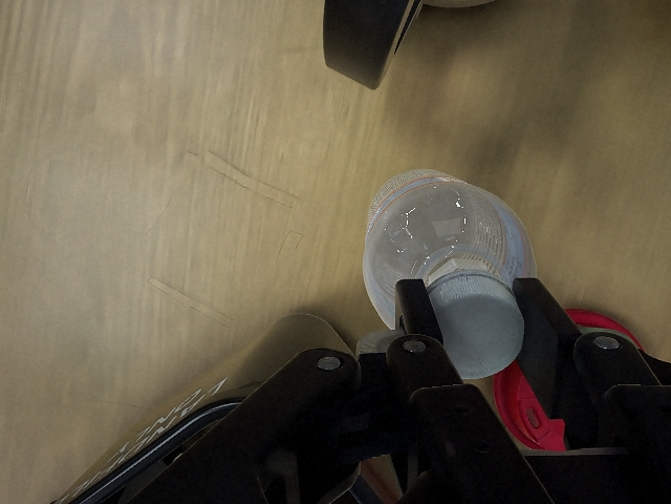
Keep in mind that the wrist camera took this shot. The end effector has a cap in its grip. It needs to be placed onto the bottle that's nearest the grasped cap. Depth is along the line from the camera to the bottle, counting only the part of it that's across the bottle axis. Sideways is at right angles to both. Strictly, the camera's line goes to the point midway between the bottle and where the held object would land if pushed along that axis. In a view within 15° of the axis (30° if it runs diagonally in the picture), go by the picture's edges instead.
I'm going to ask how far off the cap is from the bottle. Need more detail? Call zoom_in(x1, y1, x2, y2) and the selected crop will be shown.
zoom_in(400, 210, 580, 390)
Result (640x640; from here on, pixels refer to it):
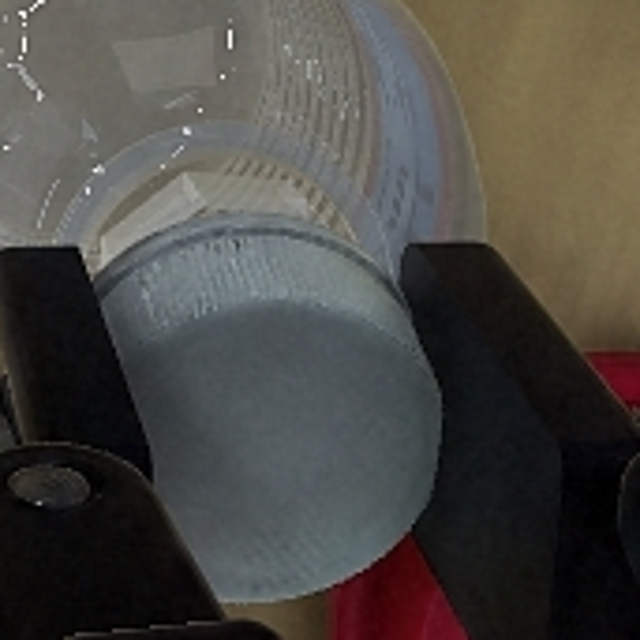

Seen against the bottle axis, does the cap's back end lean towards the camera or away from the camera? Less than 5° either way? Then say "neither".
away

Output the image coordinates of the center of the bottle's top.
(236, 322)

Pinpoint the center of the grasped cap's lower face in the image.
(231, 372)

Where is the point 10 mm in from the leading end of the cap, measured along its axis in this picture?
(256, 441)

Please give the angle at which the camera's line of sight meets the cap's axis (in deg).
33.2°

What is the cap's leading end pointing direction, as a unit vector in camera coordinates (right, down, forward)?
[0.01, -0.43, 0.90]

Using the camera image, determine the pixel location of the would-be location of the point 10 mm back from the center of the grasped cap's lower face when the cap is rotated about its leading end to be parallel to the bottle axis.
(251, 409)

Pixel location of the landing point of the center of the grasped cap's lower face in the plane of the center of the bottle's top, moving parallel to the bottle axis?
(211, 334)
